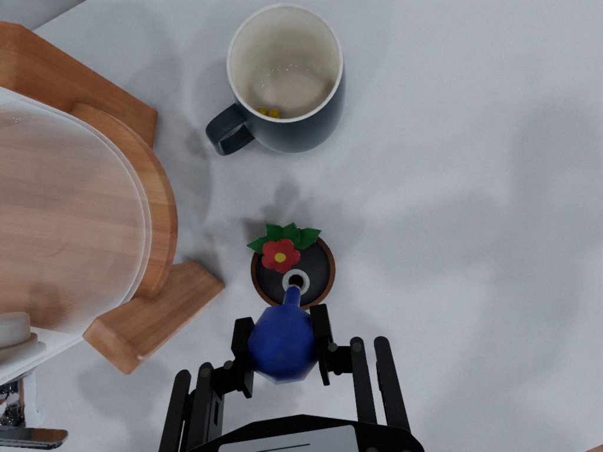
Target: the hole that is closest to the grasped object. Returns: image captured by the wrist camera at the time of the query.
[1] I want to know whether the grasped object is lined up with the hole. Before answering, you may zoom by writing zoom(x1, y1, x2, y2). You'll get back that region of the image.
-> zoom(260, 250, 360, 350)
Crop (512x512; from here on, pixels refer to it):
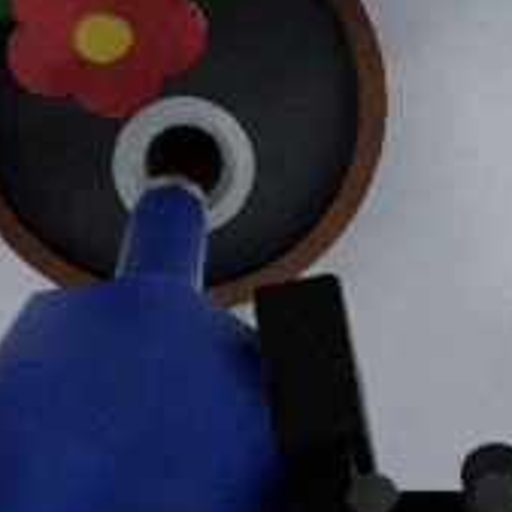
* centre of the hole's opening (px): (183, 166)
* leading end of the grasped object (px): (171, 203)
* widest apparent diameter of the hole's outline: 97 px
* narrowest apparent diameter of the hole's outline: 94 px
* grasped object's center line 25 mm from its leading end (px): (159, 271)
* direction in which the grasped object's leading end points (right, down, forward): [0.04, -0.14, 0.99]
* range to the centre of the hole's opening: 24.9 cm
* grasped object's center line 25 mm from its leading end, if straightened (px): (158, 254)
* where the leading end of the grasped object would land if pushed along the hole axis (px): (181, 165)
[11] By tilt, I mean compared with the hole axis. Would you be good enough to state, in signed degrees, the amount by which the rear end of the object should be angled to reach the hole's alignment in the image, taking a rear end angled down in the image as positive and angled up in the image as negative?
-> -5.3°
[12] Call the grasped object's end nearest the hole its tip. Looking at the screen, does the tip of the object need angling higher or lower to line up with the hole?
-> Lower
